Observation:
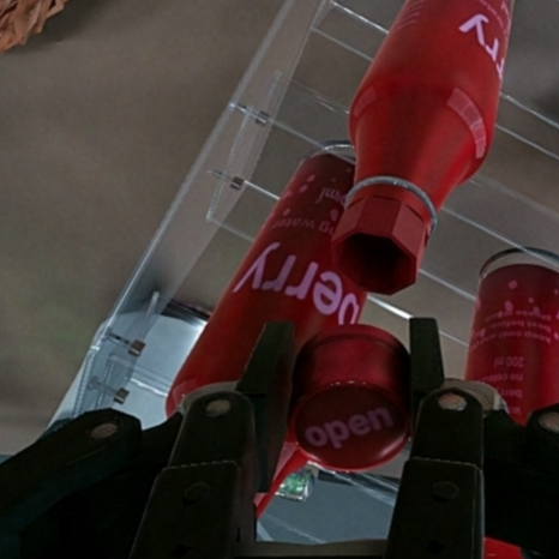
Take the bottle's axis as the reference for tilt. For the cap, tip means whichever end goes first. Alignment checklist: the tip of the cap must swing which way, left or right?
right

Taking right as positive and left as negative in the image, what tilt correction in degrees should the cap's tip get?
10°

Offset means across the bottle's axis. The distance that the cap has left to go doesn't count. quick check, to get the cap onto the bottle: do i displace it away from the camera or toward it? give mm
toward the camera, 17.4 mm

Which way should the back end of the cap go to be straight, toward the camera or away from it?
Away from the camera, by 16°.

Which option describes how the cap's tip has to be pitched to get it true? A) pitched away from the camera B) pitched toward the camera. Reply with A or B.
B

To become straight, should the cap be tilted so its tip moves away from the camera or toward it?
It should be tilted so its tip moves toward the camera.

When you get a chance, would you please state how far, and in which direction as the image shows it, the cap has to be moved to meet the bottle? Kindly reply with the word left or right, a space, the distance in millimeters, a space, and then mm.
left 4.1 mm
